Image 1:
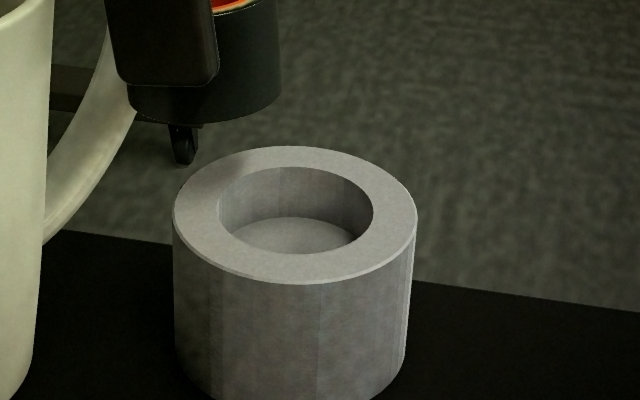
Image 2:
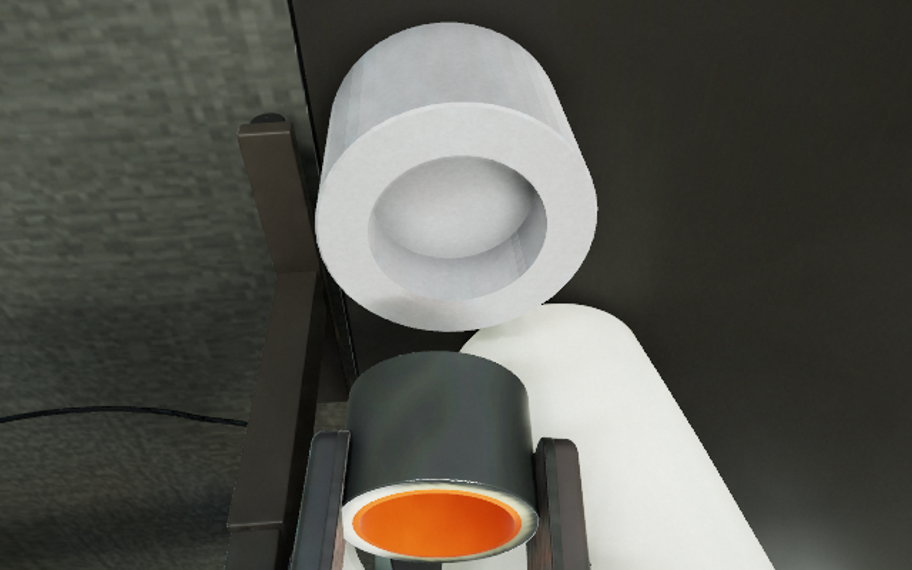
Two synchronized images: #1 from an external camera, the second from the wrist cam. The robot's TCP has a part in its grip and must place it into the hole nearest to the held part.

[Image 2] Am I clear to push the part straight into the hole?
No. Tilt the part's rear end 4 degrees right and 6 degrees closer to the camera, pivoting on its leading end. Shift the part 7.0 mm right and 23.0 mm closer to the camera. Then push it straight in.
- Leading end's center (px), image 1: [205, 91]
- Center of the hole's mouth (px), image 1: [295, 208]
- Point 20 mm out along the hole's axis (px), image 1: [297, 135]
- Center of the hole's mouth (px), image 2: [458, 234]
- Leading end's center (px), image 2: [438, 403]
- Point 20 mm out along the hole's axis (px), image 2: [466, 300]
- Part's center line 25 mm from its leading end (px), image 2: [437, 526]
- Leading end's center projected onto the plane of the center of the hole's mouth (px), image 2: [433, 317]
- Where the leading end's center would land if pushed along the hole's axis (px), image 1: [206, 181]
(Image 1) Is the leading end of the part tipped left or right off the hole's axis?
Right
